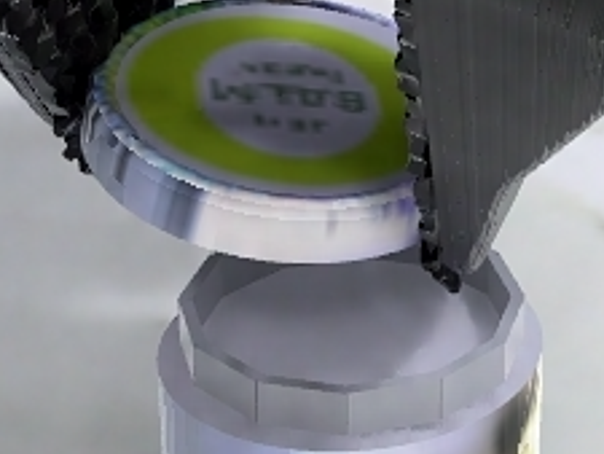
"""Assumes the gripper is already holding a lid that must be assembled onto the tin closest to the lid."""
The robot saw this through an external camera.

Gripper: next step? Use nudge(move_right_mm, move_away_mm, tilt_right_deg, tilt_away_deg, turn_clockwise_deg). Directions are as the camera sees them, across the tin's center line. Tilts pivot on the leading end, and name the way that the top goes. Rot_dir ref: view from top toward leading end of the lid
nudge(6.6, -11.1, -9, 8, 0)
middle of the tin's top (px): (352, 296)
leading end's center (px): (286, 144)
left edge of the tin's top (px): (177, 302)
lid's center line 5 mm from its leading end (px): (293, 105)
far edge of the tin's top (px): (349, 213)
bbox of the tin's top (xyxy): [182, 214, 524, 392]
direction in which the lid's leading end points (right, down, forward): [-0.23, 0.83, 0.51]
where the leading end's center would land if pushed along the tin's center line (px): (289, 245)
